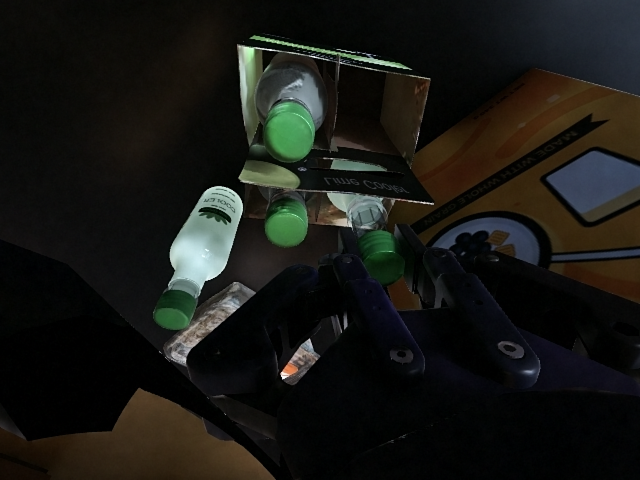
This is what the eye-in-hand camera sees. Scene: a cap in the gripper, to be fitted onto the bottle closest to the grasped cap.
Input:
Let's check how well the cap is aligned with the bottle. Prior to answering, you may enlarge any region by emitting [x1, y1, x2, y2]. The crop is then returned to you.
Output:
[320, 190, 420, 290]
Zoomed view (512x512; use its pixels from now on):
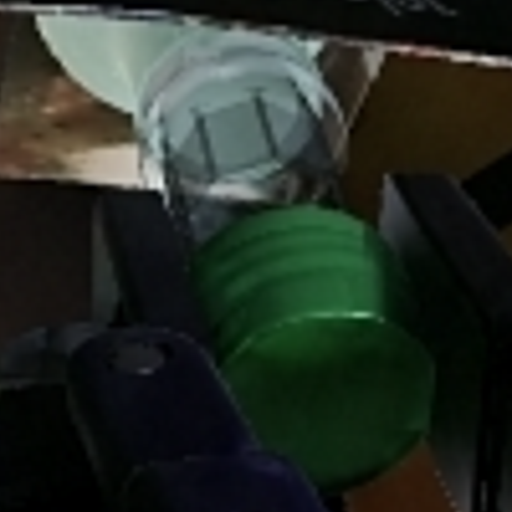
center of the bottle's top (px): (264, 228)
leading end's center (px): (282, 301)
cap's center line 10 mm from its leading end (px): (301, 363)
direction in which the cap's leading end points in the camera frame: [-0.06, -0.60, 0.80]
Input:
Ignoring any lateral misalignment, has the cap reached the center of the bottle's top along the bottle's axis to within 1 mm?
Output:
no
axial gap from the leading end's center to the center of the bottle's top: 18.2 mm
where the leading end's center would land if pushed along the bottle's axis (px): (254, 204)
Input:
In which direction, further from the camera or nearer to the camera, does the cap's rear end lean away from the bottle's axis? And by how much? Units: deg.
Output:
1° further
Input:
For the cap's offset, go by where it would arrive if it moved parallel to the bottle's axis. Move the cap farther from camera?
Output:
Yes
